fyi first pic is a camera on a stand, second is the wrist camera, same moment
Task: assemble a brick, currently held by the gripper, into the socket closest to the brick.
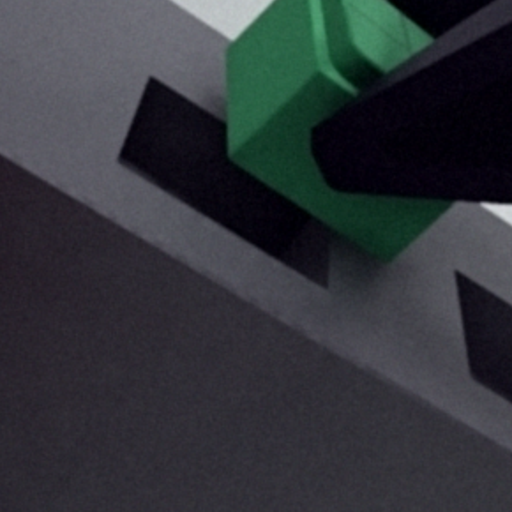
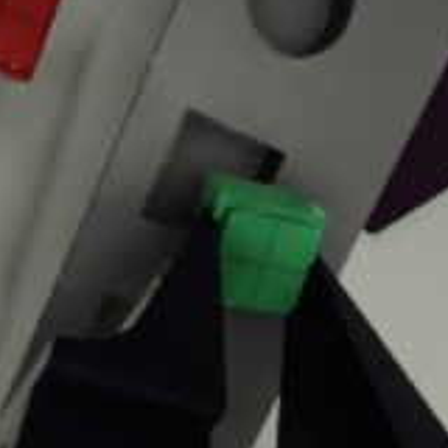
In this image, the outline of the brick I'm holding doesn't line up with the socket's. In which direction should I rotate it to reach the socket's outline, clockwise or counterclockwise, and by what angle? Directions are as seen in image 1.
Clockwise, 11°.
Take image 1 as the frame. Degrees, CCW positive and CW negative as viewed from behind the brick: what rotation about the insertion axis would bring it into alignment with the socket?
-11°
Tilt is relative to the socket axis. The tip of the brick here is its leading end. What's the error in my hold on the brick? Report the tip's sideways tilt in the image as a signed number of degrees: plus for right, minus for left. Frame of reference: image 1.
-8°
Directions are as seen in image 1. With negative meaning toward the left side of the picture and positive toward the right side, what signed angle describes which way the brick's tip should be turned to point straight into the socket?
+8°
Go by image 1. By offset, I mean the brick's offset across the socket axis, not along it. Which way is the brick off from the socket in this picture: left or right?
right
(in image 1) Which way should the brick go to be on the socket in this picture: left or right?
left
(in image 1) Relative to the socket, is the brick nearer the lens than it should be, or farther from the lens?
Farther
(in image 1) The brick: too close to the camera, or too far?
Too far
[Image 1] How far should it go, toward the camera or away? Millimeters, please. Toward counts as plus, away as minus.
+15 mm
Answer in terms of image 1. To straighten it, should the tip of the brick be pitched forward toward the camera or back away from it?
The tip should be pitched forward toward the camera.
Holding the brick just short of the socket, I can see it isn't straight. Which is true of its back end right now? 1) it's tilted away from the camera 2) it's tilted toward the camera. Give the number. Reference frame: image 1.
2
